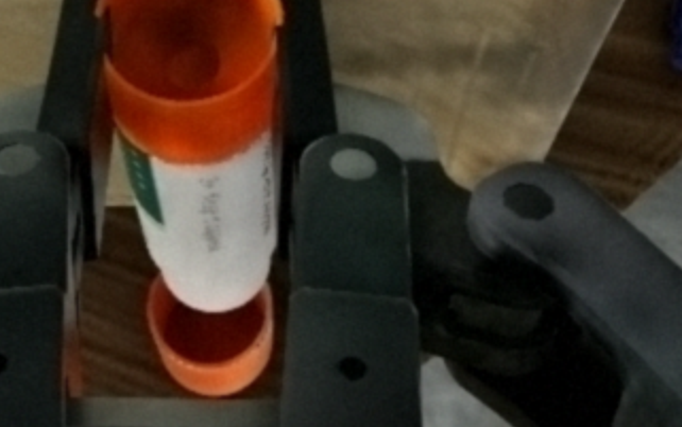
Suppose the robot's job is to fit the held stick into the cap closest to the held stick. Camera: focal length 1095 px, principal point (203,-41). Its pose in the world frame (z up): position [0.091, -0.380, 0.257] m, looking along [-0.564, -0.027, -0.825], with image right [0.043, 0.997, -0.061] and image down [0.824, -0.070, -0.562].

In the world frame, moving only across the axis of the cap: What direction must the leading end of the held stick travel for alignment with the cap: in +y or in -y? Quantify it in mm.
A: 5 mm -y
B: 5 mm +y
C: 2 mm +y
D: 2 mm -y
D
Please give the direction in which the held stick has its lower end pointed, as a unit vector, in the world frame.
[-0.02, -0.01, -1.00]
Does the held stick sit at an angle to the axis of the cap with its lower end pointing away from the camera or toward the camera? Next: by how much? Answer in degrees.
away, 1°
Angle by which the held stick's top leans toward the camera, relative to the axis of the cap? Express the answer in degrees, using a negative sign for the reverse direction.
1
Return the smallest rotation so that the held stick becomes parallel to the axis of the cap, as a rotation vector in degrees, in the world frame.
[1, -1, 0]
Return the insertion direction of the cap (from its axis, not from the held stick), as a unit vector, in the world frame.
[0.00, 0.00, -1.00]
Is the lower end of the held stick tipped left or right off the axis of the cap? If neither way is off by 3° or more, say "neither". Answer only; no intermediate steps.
neither
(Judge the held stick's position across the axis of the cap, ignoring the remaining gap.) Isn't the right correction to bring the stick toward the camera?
Yes
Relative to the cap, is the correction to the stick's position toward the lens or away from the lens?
Toward the lens
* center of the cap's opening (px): (209,304)
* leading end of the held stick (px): (215,255)
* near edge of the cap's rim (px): (219,363)
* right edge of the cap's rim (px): (266,294)
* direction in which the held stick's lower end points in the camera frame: [0.05, 0.55, 0.83]
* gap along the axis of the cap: 5 mm
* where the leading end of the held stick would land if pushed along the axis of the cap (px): (216,263)
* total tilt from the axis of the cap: 1°
